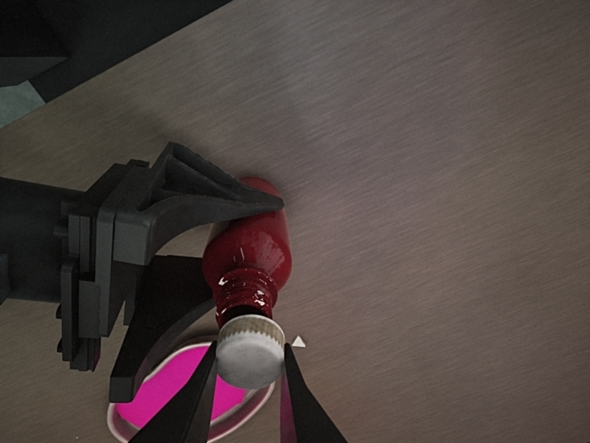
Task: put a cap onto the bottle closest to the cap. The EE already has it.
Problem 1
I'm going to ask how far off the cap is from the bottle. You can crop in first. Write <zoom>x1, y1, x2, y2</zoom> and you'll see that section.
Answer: <zoom>180, 280, 300, 400</zoom>
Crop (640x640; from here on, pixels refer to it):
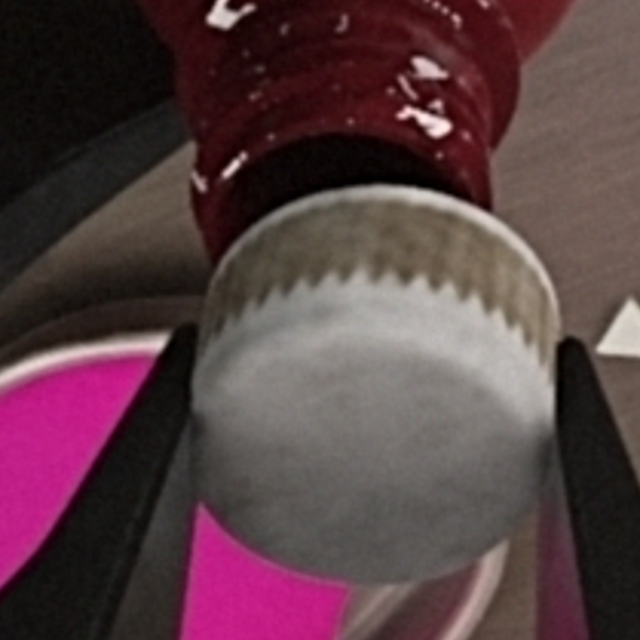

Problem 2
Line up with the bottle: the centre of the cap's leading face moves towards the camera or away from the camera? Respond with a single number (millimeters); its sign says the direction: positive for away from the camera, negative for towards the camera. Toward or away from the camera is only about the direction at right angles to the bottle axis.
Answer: -4.3

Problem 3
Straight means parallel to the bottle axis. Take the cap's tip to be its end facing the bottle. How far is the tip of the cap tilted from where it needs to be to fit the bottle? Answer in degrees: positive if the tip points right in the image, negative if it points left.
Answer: +3.5°

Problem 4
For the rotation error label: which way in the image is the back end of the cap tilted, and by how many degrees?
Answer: Left, 3.5°

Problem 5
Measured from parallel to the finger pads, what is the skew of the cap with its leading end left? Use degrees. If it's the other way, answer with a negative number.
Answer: -1.1

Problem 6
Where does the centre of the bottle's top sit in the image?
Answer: (340, 230)

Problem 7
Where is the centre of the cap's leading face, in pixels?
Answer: (383, 322)

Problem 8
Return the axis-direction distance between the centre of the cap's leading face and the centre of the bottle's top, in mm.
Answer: 6.4

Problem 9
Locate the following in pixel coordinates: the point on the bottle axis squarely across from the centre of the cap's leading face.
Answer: (336, 284)

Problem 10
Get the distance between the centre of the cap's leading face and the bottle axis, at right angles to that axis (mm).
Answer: 6.0

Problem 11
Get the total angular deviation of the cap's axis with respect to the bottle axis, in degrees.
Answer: 3.6
